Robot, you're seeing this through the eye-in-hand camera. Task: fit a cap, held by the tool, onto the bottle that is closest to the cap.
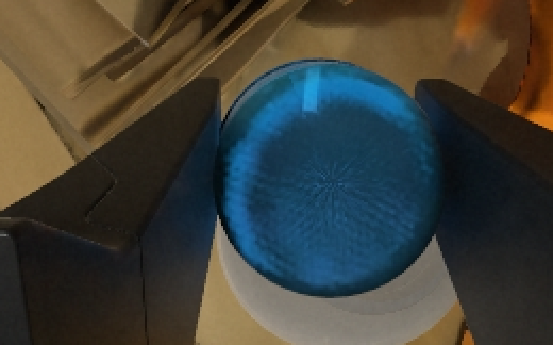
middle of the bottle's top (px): [376, 221]
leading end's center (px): [318, 162]
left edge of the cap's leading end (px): [213, 162]
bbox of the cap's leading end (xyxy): [214, 58, 421, 265]
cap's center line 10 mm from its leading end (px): [326, 174]
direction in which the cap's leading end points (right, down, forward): [0.01, 0.02, 1.00]
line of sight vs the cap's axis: 12°
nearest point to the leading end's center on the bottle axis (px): [394, 225]
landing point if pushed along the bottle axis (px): [309, 166]
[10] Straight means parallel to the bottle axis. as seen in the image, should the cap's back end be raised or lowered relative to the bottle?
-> it should be raised.
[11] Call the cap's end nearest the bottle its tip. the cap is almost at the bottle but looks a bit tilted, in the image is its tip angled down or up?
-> its tip is angled up.
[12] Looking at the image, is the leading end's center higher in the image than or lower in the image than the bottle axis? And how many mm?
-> 9 mm higher
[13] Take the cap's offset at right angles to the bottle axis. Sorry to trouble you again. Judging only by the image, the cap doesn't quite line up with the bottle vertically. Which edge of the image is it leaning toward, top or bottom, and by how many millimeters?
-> Top, 9 mm
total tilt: 12°
